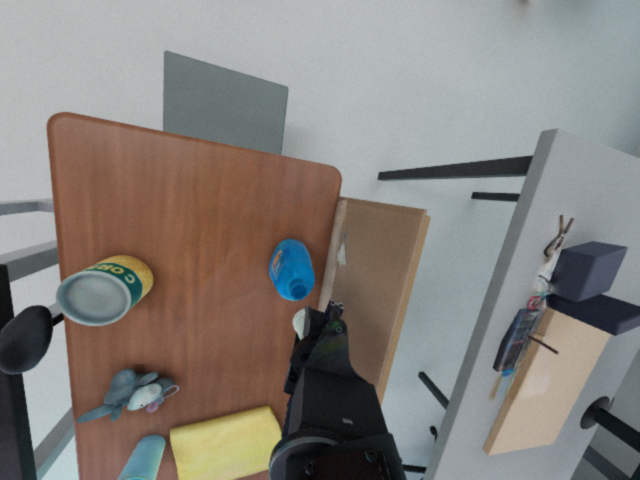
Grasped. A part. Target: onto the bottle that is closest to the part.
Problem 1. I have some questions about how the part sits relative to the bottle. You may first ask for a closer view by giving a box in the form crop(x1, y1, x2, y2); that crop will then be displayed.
crop(230, 270, 330, 370)
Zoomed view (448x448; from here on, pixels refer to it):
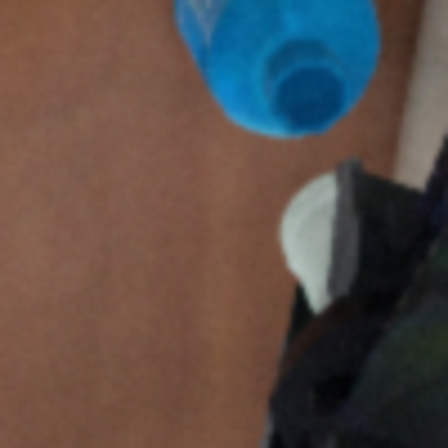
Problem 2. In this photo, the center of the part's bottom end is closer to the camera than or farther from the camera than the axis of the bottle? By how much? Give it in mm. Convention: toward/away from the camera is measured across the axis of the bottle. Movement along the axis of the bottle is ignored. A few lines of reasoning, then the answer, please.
Leading end at [339, 219], bottle at [310, 97]
Gap along the axis ≈ 30.5 mm
Pushed straight on, it lands at [315, 147]
Its miss has a component of 49.0 px farther from the camera
Scale that way ≈ 3.65 px/mm
Offset = 49.0 / 3.65 = 13.4 mm
=> farther, 13.4 mm
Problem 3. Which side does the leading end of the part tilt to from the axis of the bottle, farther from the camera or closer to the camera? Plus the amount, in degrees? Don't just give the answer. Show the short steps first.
If it were straight, the part would be seen about 35° from end-on
It's seen about 40° from end-on
Its tail end leans 40 - 35 = 5° farther from the camera, so its leading end points closer to the camera
=> closer, 5 degrees
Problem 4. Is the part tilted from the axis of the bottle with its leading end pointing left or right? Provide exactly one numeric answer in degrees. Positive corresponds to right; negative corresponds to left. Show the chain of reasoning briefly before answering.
Leading end at [339, 219]
10 mm back along its center line: [350, 250]
If it were straight, that would be at [348, 248]
The difference has a component of 0.5 px right
At about 4.95 px/mm, that's 0.5 / 4.95 = 0.1 mm
Its tail end leans asin(0.1 / 10) = 1° that way, so its leading end points left
=> -1
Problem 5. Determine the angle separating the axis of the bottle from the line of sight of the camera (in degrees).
29 degrees
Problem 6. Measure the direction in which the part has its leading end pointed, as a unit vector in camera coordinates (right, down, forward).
[-0.28, -0.30, 0.91]
